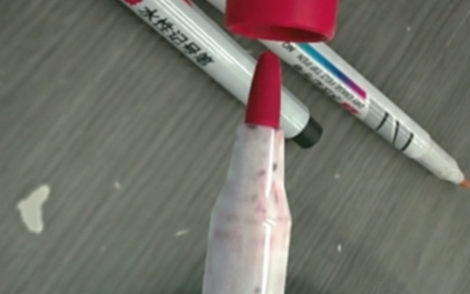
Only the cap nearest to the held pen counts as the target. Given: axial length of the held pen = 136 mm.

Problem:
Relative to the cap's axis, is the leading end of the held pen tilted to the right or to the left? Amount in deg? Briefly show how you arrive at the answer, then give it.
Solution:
Leading end at [269, 51]
20 mm back along its center line: [247, 254]
If it were straight, that would be at [251, 255]
The difference has a component of 4.2 px to the left
At about 9.87 px/mm, that's 4.2 / 9.87 = 0.4 mm
Its rear end leans asin(0.4 / 20) = 1° that way, so its leading end points to the right
Final answer: 1 deg right

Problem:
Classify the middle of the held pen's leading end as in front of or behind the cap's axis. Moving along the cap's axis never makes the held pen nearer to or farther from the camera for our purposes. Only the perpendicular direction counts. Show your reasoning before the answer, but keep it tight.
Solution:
Leading end at [269, 51], cap at [278, 34]
Gap along the axis ≈ 1.9 mm
Pushed straight in, it lands at [271, 30]
Its miss has a component of 3.1 px toward the viewer
Scale that way ≈ 1.64 px/mm
Offset = 3.1 / 1.64 = 1.9 mm
Final answer: In front

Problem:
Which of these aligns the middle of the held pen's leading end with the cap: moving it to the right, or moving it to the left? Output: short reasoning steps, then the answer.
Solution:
Leading end at [269, 51], cap at [278, 34]
Gap along the axis ≈ 1.9 mm
Pushed straight in, it lands at [271, 30]
Its miss has a component of 7.3 px to the left
Scale that way ≈ 10.36 px/mm
Offset = 7.3 / 10.36 = 0.7 mm
Final answer: Right

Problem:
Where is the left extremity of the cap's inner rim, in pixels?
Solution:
[232, 29]

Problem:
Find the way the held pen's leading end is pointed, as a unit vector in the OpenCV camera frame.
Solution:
[0.12, -0.98, -0.17]

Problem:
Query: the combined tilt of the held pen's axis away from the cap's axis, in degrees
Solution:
1
